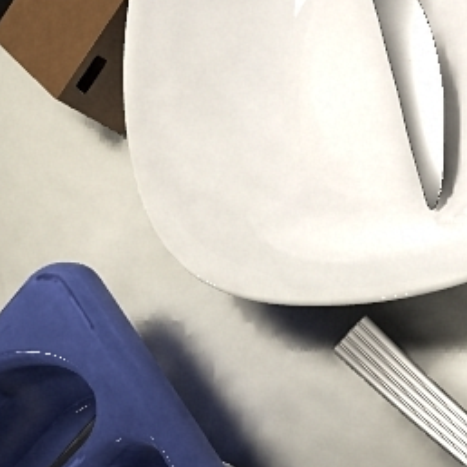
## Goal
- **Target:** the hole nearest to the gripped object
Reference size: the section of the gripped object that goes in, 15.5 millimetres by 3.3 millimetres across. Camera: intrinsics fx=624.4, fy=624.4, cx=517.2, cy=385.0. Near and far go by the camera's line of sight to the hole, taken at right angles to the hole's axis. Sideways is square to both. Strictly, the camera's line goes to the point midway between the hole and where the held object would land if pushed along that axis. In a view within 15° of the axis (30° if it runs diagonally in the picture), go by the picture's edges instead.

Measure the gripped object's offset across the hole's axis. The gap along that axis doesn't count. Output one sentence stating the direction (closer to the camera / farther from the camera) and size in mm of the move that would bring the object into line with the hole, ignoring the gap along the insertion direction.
Move it 6.8 mm farther from the camera.
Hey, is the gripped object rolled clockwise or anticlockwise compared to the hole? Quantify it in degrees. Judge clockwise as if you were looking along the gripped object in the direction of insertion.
12 deg clockwise
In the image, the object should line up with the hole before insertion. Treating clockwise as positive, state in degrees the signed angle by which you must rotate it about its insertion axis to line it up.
-12°
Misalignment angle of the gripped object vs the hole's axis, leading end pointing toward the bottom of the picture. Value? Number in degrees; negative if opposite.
0
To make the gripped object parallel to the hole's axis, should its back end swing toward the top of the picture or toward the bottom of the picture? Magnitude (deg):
0 deg
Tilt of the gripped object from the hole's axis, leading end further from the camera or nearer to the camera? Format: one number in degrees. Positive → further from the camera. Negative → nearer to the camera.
3
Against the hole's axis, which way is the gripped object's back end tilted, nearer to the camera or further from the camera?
nearer
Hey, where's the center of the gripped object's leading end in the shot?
(349, 332)
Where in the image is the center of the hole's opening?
(91, 74)
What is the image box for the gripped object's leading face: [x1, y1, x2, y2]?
[330, 314, 367, 351]
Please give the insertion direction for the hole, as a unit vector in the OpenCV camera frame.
[-0.72, -0.62, 0.30]
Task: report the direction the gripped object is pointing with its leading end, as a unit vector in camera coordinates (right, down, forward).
[-0.71, -0.60, 0.36]
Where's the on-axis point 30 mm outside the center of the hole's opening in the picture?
(129, 110)
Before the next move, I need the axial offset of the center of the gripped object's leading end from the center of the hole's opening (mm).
177.6
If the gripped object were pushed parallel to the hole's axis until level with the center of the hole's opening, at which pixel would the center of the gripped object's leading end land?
(68, 70)
